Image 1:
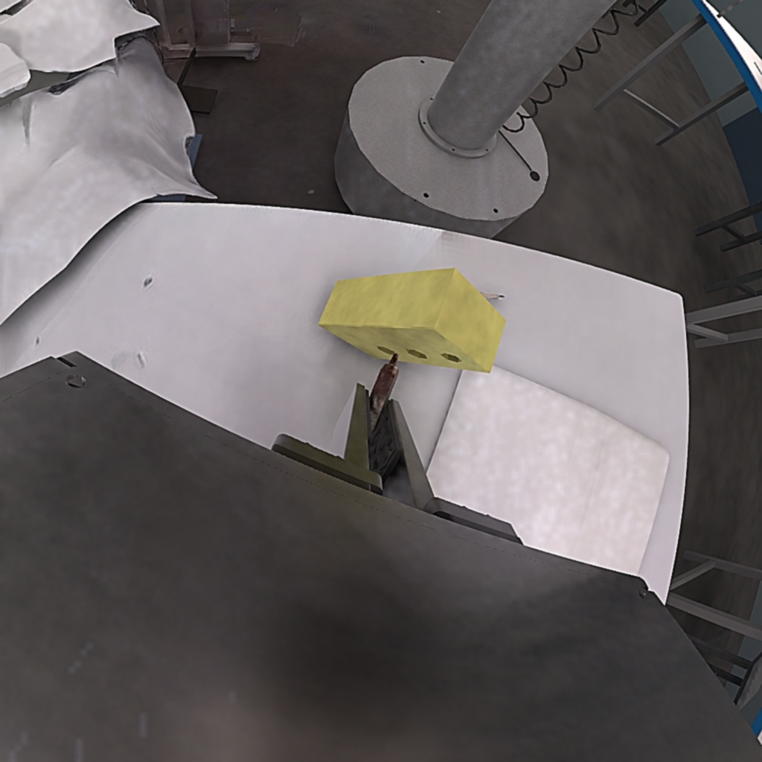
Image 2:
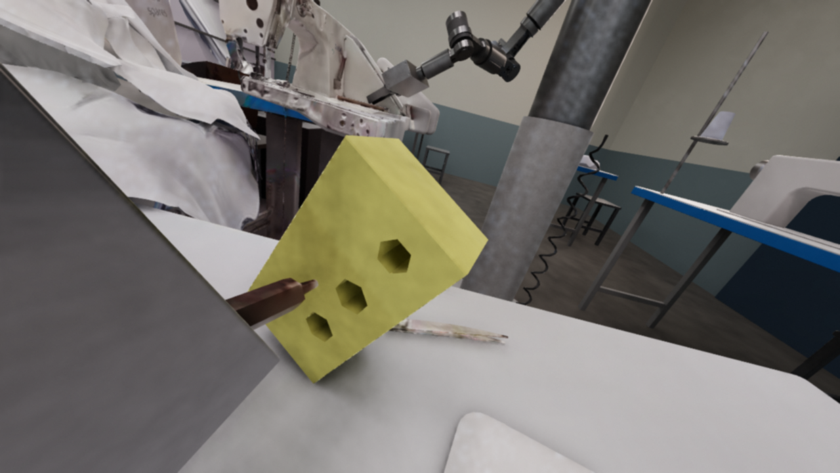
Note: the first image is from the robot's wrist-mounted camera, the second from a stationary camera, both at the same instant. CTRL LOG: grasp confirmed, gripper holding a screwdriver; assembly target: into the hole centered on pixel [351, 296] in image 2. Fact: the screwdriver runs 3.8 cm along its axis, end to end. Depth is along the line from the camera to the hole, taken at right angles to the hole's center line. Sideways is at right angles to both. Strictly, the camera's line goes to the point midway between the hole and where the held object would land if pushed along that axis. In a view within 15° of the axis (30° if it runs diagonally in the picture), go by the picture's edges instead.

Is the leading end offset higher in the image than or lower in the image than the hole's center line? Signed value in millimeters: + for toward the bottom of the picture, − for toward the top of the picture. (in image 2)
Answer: -8.9

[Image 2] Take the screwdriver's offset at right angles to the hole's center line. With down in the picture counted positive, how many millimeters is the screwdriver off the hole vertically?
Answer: -8.9 mm

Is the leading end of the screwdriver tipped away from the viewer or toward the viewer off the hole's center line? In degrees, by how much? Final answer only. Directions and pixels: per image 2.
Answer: 4 degrees away

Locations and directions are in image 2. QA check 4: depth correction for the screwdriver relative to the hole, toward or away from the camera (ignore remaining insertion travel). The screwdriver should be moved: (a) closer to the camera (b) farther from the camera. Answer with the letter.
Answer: a

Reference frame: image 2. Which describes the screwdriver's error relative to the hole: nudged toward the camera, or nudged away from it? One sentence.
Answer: It's nudged away from the camera.

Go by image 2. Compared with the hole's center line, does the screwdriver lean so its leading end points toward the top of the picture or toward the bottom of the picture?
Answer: down

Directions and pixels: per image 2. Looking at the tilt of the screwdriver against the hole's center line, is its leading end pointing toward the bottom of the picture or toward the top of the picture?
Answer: down
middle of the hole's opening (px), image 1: (416, 354)
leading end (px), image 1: (396, 353)
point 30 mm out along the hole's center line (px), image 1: (394, 414)
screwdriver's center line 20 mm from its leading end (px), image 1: (380, 393)
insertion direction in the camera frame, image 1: [0.35, -0.92, 0.15]
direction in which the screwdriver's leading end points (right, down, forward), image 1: [0.36, -0.89, 0.28]
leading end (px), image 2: (315, 283)
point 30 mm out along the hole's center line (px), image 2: (250, 375)
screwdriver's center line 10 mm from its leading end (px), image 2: (284, 296)
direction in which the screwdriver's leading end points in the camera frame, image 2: [0.42, -0.17, 0.89]
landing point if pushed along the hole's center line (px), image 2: (326, 276)
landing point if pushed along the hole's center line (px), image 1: (400, 345)
